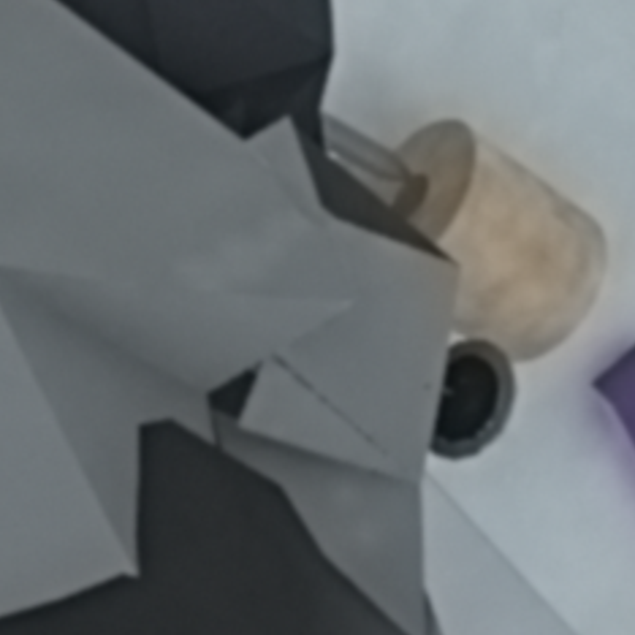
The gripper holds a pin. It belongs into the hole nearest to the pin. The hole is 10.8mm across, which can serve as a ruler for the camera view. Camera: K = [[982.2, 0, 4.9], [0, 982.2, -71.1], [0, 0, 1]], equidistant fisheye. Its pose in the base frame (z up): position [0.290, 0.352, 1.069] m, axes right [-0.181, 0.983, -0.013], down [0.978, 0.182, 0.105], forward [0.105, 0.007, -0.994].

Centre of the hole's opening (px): [409, 197]
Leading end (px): [410, 179]
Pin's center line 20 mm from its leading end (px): [336, 136]
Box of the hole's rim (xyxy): [391, 173, 429, 221]
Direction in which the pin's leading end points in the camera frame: [0.85, 0.50, 0.16]
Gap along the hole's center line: 3 mm
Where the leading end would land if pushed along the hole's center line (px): [422, 187]
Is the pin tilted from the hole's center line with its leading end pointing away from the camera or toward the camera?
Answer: Away
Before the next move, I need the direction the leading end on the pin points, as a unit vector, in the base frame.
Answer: [0.35, 0.93, -0.12]
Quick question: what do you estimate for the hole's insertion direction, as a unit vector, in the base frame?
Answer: [0.40, 0.92, 0.00]
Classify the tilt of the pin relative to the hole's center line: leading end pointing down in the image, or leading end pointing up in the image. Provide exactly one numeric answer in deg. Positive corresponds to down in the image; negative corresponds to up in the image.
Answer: -3
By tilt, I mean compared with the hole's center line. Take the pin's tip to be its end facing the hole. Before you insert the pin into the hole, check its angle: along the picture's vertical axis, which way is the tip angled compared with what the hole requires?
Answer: Up
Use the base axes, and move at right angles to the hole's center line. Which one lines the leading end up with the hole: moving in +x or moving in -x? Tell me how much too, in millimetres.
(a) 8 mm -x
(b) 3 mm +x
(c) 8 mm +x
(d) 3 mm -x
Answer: b
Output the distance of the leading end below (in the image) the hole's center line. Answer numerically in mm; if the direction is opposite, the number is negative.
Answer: -3
